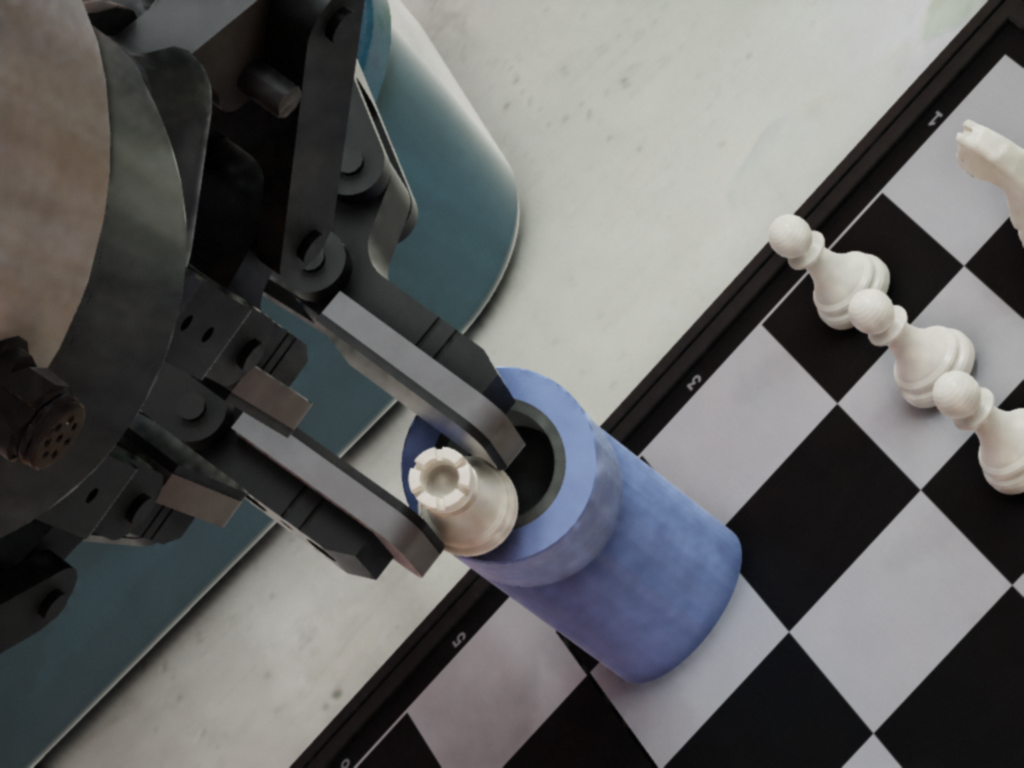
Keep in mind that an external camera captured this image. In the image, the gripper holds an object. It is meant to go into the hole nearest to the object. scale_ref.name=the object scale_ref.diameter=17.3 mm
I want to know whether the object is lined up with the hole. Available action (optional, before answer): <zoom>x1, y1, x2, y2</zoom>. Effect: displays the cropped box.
<zoom>360, 390, 690, 720</zoom>
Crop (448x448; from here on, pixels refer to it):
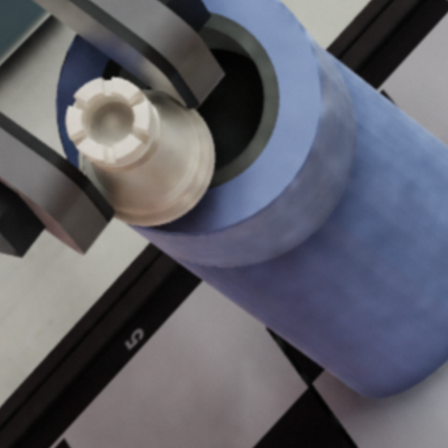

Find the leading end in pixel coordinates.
(148, 160)

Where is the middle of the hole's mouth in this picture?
(188, 100)

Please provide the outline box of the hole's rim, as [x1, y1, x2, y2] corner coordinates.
[113, 25, 263, 176]

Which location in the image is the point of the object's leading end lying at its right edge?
(215, 158)

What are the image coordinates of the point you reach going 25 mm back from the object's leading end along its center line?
(113, 124)

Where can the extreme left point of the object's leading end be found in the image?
(81, 161)

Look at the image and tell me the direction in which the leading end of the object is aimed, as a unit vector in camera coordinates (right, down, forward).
[0.16, 0.21, 0.96]

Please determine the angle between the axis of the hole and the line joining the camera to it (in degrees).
14°

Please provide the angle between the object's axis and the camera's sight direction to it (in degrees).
14°

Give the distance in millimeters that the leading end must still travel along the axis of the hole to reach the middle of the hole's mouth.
Hard to tell from nearly end-on: about 0 to 60 mm. A side view would settle it.

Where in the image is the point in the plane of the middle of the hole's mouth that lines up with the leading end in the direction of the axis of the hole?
(157, 166)

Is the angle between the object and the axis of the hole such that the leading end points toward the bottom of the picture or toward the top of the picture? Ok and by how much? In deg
down, 1°

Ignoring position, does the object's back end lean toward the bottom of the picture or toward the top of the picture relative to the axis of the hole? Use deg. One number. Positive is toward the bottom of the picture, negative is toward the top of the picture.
-1

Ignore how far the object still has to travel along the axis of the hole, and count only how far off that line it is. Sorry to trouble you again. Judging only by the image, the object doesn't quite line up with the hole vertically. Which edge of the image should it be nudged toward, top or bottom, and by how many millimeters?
Top, 8.5 mm

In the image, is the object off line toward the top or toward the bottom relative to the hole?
Toward the bottom

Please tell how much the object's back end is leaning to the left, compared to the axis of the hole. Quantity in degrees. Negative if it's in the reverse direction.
-1

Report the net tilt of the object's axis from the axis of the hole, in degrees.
1°
